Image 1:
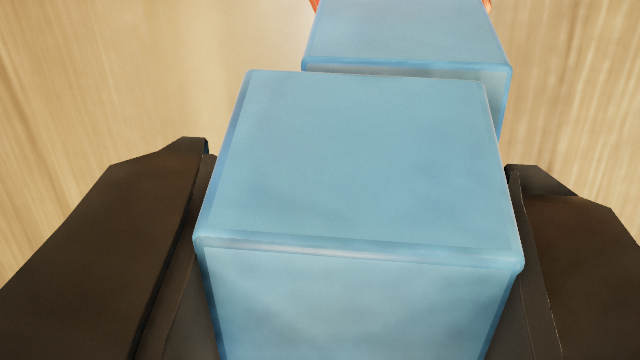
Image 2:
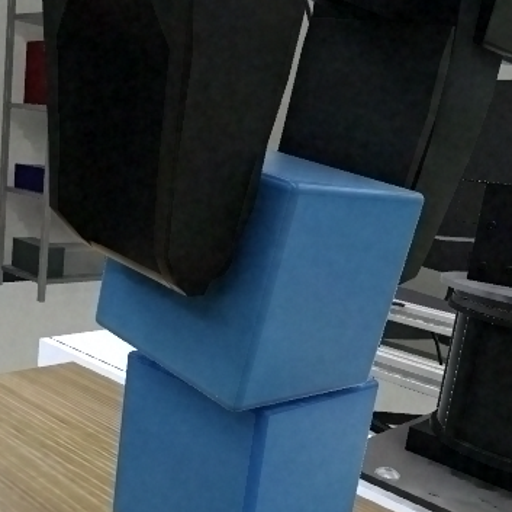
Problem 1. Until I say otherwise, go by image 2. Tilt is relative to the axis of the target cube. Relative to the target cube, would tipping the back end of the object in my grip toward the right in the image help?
No
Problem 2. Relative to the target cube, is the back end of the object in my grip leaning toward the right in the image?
Yes
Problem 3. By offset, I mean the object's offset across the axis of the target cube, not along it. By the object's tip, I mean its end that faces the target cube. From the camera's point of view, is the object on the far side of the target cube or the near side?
The near side
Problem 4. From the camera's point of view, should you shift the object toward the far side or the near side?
The far side
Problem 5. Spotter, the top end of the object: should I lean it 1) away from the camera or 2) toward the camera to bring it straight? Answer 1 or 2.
1
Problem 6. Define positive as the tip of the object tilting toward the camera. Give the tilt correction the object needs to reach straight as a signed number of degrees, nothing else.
4
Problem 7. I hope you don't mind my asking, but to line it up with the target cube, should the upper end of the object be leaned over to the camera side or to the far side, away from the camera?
Far side
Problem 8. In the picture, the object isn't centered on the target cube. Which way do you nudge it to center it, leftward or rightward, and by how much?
Rightward, 4 mm
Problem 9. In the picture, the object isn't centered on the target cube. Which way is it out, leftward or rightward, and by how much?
Leftward, 4 mm
